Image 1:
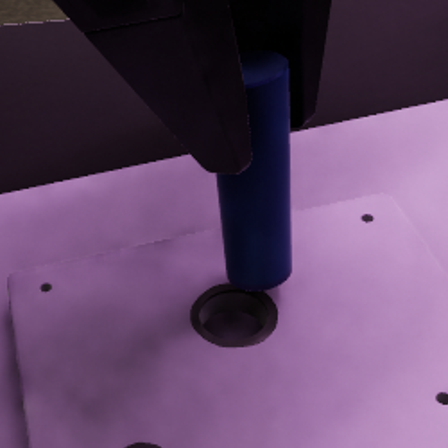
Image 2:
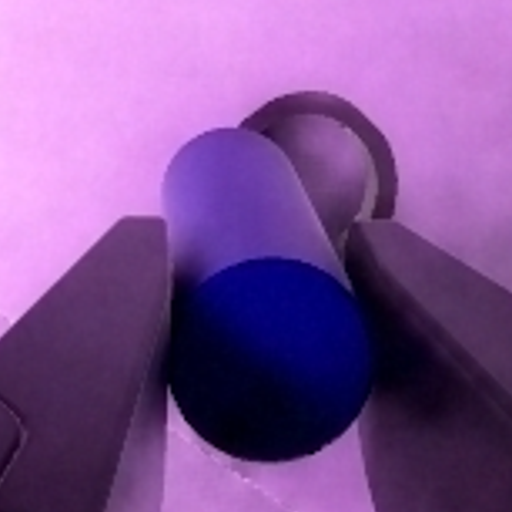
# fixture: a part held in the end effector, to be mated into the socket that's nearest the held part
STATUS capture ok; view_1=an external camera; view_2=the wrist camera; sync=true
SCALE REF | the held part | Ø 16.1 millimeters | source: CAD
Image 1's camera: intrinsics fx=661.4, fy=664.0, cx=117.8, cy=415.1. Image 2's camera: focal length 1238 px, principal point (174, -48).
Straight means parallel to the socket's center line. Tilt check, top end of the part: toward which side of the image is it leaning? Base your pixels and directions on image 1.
Left
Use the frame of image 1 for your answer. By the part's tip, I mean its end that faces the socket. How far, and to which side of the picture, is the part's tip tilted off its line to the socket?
7° to the right
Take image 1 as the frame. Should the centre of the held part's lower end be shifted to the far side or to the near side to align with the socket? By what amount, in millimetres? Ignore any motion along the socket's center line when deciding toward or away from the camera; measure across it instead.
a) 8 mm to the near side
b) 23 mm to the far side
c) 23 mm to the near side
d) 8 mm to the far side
a
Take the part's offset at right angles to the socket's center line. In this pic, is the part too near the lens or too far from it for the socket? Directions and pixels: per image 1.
Too far
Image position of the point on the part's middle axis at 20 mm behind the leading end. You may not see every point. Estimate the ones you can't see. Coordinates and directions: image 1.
(254, 201)
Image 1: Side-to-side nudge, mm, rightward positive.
-6 mm
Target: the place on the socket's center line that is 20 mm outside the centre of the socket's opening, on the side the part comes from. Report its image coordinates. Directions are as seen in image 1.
(236, 253)
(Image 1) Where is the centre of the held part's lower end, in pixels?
(259, 272)
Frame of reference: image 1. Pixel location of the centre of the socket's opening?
(233, 314)
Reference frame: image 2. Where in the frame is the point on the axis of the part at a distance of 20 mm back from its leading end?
(242, 247)
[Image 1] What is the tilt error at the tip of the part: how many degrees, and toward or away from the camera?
6° toward the camera
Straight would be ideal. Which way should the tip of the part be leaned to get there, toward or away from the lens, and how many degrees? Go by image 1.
Away from the lens, 6°
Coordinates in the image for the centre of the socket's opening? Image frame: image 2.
(308, 185)
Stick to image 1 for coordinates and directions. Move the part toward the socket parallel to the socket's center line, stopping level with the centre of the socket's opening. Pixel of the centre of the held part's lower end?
(257, 291)
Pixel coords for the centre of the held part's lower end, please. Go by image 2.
(229, 195)
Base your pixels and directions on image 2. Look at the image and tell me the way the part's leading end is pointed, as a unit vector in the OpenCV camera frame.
[-0.02, -0.06, 1.00]
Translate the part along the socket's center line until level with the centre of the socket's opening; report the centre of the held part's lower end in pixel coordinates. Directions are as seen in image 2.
(225, 189)
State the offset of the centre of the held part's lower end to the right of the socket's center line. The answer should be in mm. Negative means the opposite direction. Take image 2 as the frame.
-10
